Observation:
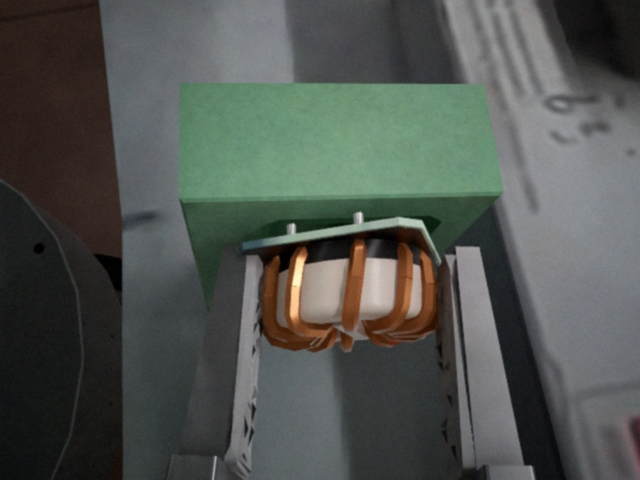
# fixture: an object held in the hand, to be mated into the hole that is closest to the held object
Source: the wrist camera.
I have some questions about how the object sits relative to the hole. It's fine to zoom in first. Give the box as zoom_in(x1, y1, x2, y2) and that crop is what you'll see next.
zoom_in(140, 70, 520, 450)
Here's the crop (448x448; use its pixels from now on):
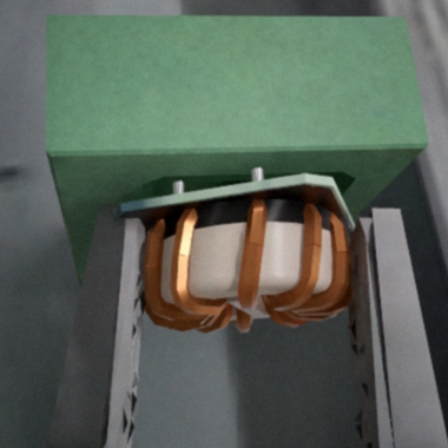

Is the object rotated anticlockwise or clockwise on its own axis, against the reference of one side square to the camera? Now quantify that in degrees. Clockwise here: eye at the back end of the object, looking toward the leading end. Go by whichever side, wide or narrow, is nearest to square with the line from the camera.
Anticlockwise, 14°

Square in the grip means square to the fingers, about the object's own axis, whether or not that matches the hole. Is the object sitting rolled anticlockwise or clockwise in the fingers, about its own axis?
Anticlockwise

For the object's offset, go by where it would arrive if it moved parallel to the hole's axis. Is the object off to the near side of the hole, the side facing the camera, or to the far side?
near

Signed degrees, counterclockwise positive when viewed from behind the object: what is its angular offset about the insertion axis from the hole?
+25

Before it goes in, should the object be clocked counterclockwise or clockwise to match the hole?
clockwise
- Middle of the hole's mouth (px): (237, 209)
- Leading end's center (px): (239, 199)
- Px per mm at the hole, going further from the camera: 1.6
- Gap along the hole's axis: 2.1 mm
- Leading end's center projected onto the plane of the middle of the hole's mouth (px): (238, 188)
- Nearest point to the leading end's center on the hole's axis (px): (238, 219)
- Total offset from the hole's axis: 12.0 mm
